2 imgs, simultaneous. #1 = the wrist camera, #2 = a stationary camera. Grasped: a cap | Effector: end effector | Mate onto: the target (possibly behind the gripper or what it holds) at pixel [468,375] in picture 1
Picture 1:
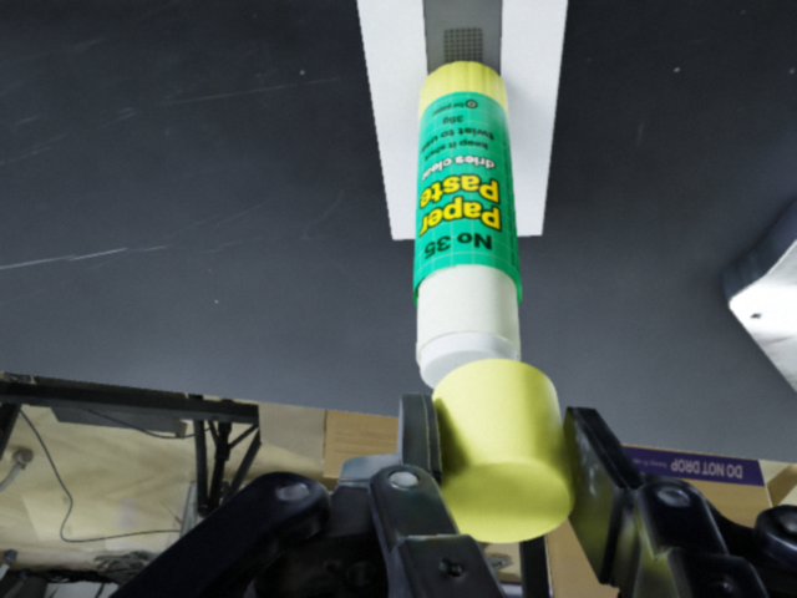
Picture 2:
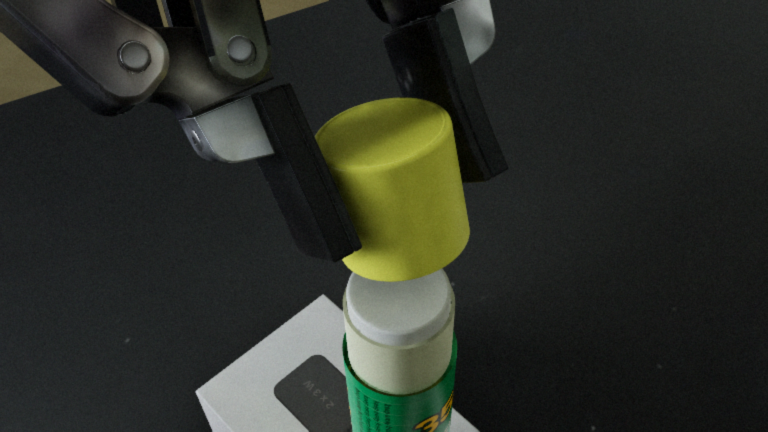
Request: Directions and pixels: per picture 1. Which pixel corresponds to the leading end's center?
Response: [493, 403]

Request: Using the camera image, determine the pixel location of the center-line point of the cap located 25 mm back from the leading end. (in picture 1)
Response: [502, 489]

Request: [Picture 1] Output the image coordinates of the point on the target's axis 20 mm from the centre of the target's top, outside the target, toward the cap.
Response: [470, 448]

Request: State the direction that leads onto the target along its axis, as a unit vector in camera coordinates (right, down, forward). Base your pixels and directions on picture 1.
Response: [0.04, -0.81, 0.58]

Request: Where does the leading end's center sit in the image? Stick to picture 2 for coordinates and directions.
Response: [404, 238]

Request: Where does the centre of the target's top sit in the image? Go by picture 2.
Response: [398, 288]

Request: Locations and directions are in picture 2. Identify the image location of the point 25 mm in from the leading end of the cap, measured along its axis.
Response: [383, 146]

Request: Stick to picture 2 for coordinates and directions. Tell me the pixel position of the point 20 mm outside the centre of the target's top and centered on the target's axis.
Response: [397, 233]

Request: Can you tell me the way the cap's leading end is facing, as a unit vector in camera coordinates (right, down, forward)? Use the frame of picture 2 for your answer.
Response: [0.19, 0.80, 0.57]

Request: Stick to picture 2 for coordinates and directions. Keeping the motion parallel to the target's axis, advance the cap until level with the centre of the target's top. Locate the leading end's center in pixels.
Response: [404, 265]

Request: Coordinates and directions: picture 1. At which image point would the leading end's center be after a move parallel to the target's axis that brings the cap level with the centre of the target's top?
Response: [492, 367]

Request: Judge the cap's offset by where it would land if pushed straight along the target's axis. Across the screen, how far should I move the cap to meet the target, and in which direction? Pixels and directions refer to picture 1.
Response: 5.9 mm to the left

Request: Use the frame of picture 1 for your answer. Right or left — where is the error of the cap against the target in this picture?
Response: Right

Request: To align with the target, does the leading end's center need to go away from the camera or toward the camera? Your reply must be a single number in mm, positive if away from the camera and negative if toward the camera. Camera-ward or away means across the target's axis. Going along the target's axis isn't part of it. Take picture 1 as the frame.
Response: +3.7

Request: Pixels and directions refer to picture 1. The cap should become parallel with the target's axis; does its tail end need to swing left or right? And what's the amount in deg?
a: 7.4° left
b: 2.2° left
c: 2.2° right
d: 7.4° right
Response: b

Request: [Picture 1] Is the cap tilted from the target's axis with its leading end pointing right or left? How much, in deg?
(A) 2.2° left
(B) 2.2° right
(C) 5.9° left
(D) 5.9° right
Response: A

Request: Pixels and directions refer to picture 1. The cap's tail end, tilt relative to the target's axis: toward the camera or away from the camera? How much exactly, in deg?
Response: Toward, 15.7°

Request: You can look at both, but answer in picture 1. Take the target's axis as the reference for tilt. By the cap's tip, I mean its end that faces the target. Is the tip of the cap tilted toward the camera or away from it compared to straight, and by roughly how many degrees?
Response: Away from the camera, 15.7°

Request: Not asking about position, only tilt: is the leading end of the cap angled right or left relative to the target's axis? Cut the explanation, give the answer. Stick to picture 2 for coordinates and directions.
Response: Right
